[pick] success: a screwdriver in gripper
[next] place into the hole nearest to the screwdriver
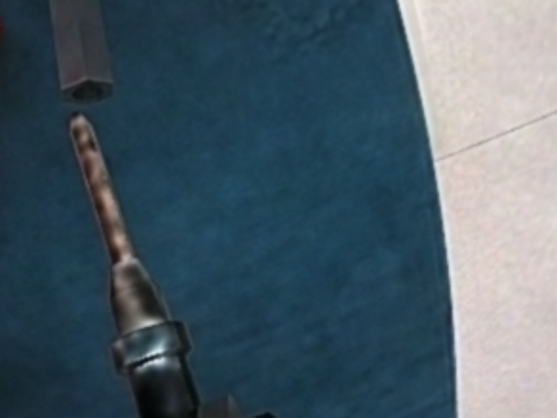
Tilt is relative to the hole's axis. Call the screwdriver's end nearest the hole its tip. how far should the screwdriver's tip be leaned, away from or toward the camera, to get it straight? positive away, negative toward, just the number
-9.0°
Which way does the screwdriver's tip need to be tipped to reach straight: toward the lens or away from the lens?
Toward the lens, by 9.0°.
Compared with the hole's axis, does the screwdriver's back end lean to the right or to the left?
right
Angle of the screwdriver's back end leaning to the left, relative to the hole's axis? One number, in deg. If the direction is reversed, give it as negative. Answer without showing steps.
-8.7
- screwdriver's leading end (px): (76, 114)
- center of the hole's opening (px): (87, 92)
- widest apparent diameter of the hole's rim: 32 px
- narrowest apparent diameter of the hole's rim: 13 px
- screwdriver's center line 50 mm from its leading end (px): (150, 346)
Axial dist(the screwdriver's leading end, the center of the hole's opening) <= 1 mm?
no
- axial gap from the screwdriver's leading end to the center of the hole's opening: 5.1 mm
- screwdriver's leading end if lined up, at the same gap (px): (90, 114)
